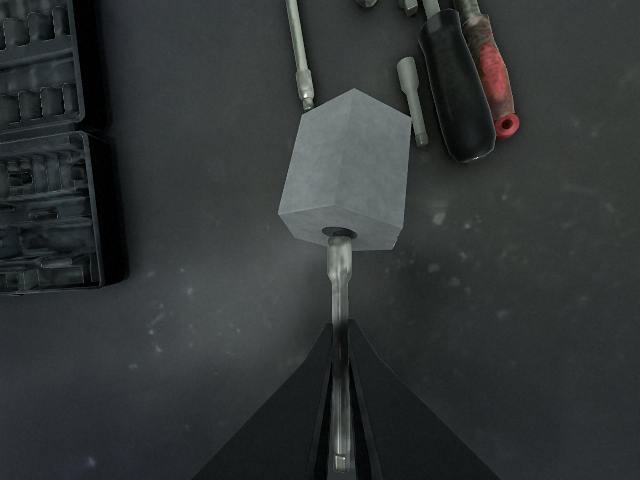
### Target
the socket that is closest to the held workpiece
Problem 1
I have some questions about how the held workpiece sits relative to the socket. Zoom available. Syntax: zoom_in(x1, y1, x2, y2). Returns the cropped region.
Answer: zoom_in(290, 190, 430, 330)
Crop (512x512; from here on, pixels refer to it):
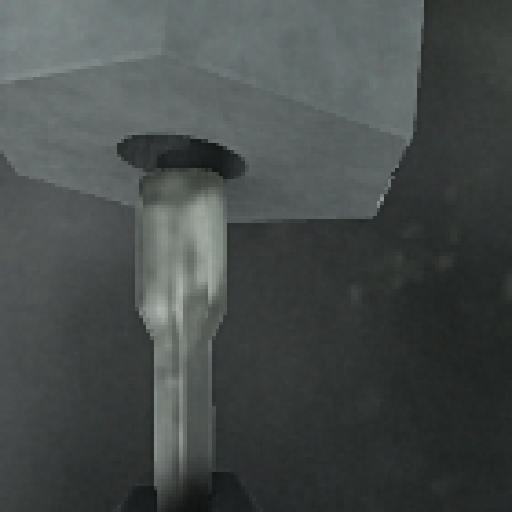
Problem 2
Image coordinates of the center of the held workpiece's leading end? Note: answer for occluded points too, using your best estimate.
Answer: (180, 174)
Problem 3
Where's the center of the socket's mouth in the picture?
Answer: (181, 159)
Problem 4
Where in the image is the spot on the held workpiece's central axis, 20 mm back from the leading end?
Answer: (182, 332)
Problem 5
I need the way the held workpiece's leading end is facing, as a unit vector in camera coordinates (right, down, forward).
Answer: [0.00, -0.99, 0.14]
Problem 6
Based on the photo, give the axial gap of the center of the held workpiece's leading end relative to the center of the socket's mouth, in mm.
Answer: 2.1 mm
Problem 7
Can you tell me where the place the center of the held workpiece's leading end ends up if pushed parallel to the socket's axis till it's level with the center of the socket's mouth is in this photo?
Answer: (183, 158)
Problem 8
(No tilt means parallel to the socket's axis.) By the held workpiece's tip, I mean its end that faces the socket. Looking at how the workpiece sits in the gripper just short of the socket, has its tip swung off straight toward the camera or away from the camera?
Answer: Its tip has swung 10° toward the camera.
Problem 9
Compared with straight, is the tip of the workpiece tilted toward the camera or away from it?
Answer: The tip is tilted 10° toward the camera.
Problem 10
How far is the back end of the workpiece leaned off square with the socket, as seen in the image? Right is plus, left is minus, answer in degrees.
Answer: 10°
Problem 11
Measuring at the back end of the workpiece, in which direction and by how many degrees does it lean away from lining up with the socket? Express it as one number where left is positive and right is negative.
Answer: -10°
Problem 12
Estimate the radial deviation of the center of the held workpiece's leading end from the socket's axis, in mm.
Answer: 0.5 mm
